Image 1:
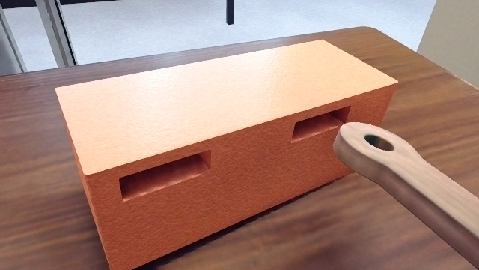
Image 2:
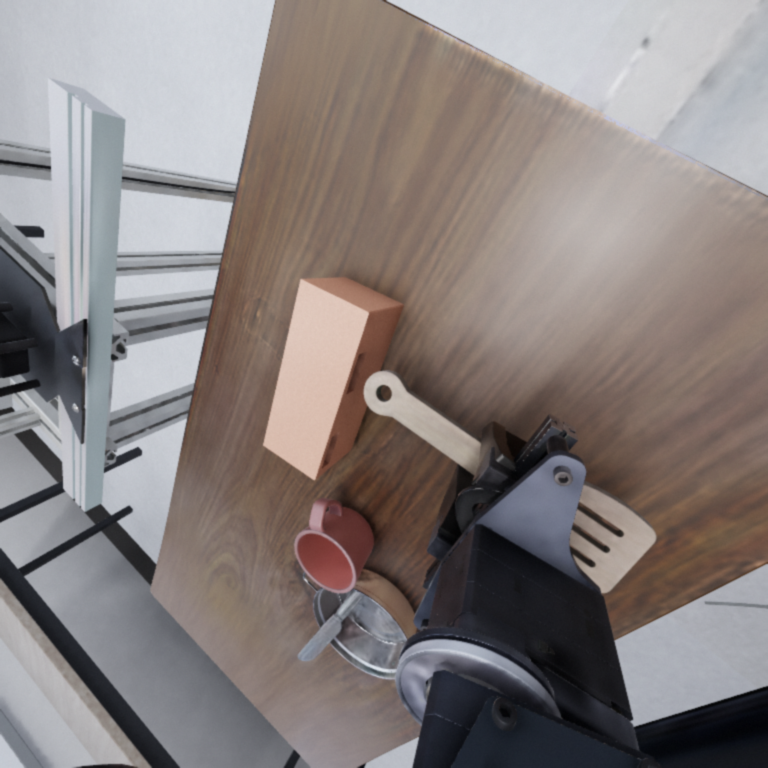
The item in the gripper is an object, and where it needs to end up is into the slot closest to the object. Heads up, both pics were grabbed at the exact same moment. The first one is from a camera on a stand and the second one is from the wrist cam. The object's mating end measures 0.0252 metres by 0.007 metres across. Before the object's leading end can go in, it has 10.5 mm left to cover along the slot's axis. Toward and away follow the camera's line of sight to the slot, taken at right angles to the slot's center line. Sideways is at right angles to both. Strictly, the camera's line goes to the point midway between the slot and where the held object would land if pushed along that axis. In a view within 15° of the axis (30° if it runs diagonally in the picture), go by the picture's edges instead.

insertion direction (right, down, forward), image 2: [-0.84, -0.46, 0.28]
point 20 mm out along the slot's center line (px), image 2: (384, 388)
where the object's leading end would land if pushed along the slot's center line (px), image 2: (353, 372)
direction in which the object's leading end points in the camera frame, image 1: [-0.45, -0.53, 0.72]
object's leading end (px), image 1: (347, 130)
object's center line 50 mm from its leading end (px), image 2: (440, 431)
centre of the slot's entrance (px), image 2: (356, 373)
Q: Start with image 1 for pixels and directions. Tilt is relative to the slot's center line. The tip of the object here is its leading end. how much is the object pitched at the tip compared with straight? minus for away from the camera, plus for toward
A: -6°
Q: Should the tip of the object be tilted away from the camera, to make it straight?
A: No
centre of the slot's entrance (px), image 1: (321, 123)
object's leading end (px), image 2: (368, 380)
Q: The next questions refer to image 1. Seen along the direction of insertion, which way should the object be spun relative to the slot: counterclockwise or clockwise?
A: It should be spun counterclockwise.
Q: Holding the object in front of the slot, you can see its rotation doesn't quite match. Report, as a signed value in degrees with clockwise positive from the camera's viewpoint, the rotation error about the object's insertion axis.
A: +11 degrees
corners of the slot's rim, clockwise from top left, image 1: (295, 122), (351, 104), (344, 124), (290, 143)
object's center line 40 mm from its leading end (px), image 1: (451, 210)
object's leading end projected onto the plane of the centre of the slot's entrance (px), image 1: (327, 114)
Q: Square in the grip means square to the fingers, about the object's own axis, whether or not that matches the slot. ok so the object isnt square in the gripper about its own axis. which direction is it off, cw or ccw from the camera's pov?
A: cw
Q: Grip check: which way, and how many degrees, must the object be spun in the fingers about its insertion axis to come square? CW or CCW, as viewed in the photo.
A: CCW 12°
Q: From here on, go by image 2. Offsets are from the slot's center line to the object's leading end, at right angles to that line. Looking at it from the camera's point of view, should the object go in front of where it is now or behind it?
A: behind
